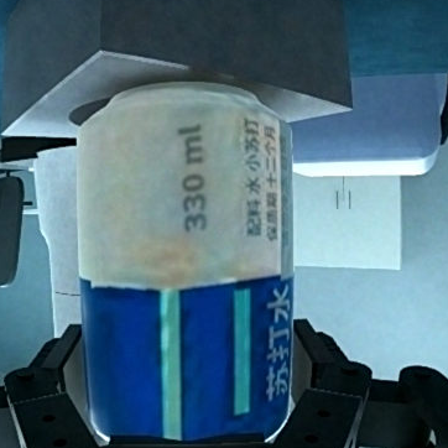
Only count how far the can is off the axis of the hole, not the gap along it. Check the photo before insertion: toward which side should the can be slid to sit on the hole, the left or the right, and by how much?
The left, 7 mm
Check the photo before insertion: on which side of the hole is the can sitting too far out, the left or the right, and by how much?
The right, 7 mm
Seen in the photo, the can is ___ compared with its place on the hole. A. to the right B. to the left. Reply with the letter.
A
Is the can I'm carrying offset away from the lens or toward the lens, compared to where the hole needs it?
It's offset toward the lens.
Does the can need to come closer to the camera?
No.
